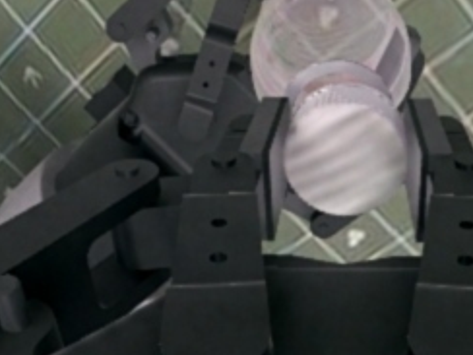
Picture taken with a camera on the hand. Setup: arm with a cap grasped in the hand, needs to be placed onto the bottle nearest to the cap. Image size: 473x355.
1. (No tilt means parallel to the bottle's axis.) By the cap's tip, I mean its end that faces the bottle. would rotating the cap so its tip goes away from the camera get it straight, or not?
no

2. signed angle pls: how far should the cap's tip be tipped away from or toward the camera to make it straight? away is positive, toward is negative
-6°

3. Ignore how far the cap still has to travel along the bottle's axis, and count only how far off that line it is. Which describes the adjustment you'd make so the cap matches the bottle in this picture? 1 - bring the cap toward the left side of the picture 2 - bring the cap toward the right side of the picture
1

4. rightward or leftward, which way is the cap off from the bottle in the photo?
rightward

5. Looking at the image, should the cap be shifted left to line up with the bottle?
Yes

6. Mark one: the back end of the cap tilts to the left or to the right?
left
